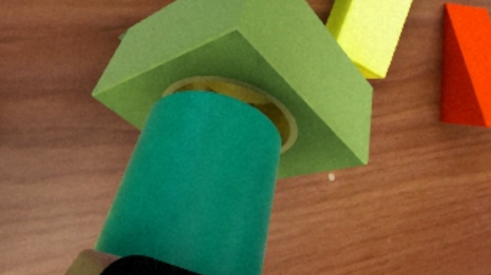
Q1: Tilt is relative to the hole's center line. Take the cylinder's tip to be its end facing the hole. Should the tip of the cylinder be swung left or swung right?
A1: It should be swung right.
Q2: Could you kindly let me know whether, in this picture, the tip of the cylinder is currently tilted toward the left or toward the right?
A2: The tip is tilted toward the left.
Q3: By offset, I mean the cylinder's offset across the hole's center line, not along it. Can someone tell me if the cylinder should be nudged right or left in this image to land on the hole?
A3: It should be nudged right.
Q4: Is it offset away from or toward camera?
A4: Toward
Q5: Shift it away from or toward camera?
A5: Away
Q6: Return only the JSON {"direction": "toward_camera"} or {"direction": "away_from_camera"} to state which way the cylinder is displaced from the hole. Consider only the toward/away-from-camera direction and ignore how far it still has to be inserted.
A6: {"direction": "toward_camera"}
